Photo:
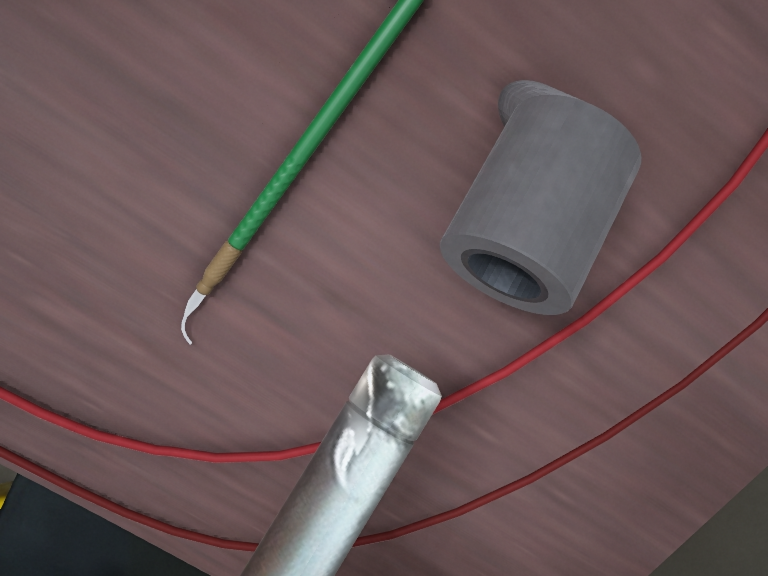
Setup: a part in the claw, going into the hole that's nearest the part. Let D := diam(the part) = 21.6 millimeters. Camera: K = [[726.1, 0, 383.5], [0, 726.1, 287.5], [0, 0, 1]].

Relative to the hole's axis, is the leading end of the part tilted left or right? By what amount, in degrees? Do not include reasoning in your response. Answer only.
right, 3 deg

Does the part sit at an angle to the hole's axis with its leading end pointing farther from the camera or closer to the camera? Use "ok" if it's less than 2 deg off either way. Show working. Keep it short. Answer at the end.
If it were straight, the part would be seen about 78° from end-on
It's seen about 92° from end-on
Its back end leans 92 - 78 = 14° farther from the camera, so its leading end points closer to the camera
Final answer: closer
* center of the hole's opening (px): (503, 276)
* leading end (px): (412, 368)
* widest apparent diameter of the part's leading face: 71 px
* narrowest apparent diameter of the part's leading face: 3 px
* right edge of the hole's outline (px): (539, 295)
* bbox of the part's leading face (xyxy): [382, 350, 443, 387]
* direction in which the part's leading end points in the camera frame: [0.52, -0.85, 0.03]
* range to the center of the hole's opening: 21.0 cm
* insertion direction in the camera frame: [0.48, -0.83, 0.28]
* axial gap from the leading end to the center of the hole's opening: 36.3 mm
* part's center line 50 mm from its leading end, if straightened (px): (320, 539)
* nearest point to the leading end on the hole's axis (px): (445, 387)
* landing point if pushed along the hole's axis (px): (472, 259)
